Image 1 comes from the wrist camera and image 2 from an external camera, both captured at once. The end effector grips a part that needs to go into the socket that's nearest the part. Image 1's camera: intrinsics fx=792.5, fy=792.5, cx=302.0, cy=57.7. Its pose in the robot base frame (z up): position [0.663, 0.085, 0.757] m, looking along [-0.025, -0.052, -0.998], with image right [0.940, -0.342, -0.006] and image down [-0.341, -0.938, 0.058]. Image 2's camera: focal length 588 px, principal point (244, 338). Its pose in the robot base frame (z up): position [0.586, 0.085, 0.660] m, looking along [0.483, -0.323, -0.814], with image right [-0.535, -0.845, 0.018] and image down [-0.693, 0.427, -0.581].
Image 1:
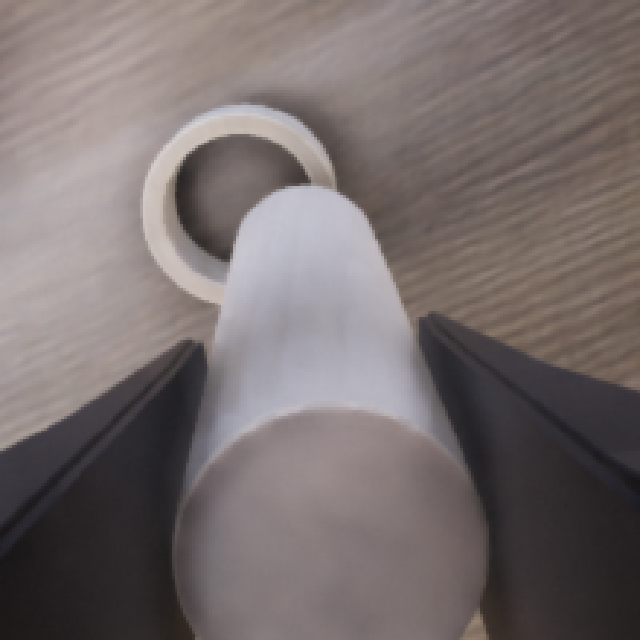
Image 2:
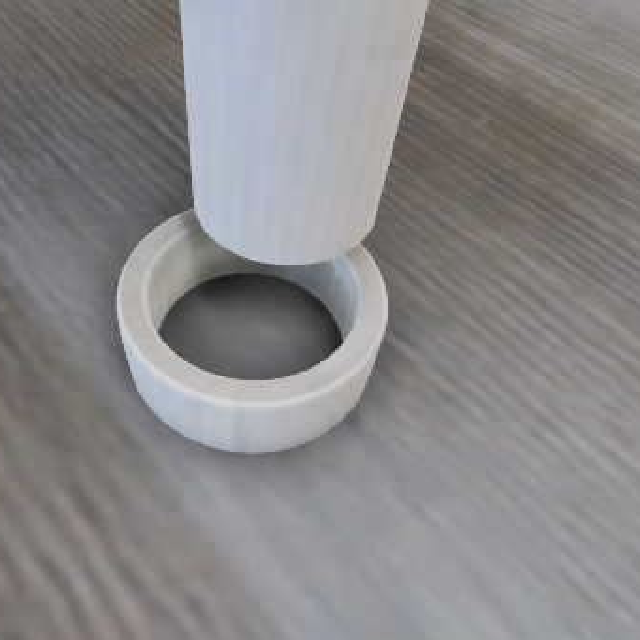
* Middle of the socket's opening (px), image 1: (239, 210)
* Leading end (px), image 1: (305, 256)
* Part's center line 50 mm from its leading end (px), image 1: (314, 364)
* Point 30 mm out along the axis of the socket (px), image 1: (224, 253)
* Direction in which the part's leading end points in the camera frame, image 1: [-0.02, -0.06, 1.00]
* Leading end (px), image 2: (284, 200)
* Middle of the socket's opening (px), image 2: (252, 287)
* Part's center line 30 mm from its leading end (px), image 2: (302, 9)
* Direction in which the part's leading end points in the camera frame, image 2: [-0.02, 0.60, 0.80]
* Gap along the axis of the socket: 4 mm
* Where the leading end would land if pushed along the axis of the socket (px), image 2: (283, 218)
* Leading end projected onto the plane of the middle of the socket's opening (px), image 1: (305, 250)
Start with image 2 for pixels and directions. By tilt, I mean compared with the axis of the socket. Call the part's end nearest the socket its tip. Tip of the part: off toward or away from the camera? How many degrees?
Toward, 2°
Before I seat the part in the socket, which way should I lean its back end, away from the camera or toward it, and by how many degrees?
Toward the camera, by 2 degrees.
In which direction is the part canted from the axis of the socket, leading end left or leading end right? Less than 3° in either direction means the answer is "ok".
ok
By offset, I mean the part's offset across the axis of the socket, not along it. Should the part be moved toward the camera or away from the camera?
toward the camera
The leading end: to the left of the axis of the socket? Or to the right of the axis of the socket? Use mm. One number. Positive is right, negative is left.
4
